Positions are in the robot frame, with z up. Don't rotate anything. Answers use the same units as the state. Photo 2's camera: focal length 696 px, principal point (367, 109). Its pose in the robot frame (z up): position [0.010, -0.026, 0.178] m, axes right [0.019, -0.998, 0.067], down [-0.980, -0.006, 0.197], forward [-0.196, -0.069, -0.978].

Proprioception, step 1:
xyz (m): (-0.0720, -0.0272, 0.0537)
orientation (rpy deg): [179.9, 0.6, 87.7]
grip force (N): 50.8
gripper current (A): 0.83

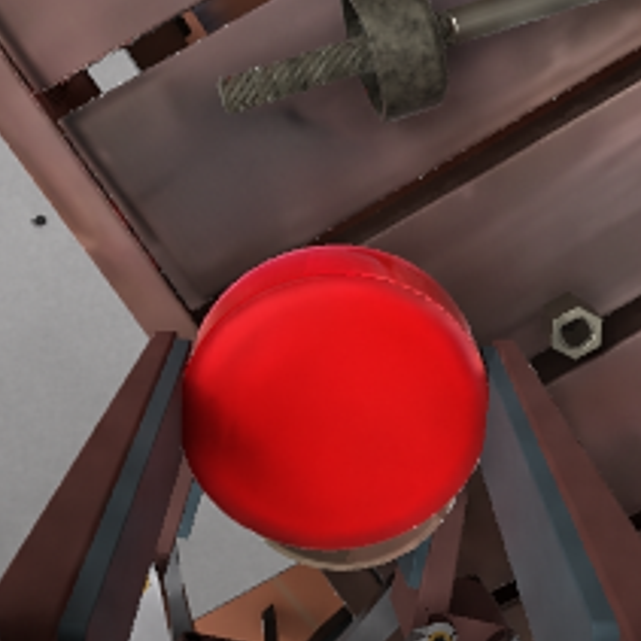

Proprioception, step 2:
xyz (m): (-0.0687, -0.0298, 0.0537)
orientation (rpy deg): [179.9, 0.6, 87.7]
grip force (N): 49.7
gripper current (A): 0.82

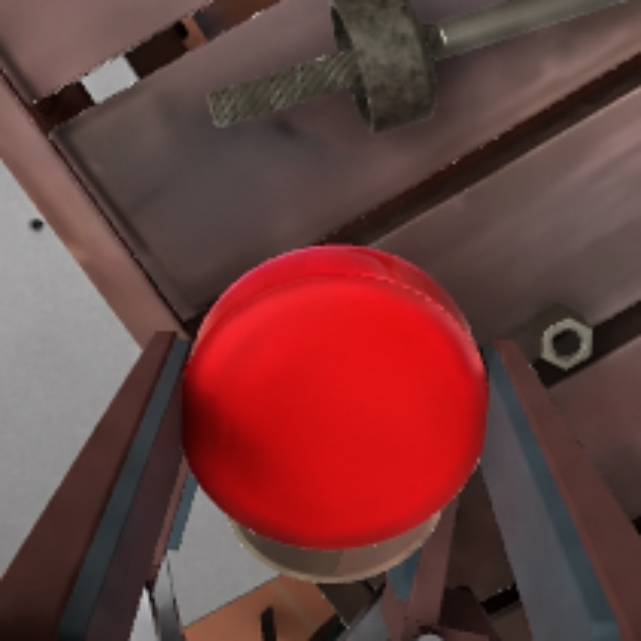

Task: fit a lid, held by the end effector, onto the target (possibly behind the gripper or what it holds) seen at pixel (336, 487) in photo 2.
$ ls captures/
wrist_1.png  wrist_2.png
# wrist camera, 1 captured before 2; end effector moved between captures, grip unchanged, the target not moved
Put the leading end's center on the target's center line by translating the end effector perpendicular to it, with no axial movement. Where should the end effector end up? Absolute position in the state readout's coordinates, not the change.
(-0.1035, -0.0307, 0.0537)
